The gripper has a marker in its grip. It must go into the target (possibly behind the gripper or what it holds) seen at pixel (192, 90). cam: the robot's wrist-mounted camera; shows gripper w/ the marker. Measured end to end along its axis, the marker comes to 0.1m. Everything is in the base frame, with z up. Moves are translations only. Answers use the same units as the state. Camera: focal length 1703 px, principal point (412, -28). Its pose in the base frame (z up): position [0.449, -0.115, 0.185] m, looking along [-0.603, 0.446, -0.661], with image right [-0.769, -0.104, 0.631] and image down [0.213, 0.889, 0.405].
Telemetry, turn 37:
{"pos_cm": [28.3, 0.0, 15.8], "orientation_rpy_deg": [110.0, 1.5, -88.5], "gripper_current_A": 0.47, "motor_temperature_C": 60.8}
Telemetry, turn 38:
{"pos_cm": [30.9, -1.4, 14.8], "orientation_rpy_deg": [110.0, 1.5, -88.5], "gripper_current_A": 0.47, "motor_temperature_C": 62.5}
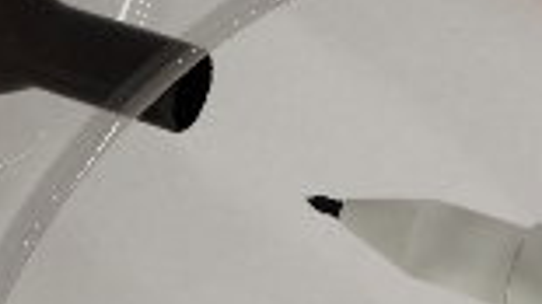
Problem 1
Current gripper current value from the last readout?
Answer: 0.47 A

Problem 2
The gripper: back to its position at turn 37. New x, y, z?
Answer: [28.3, 0.0, 15.8]

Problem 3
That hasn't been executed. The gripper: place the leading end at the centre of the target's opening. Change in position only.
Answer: [0.3, -0.5, -1.8]
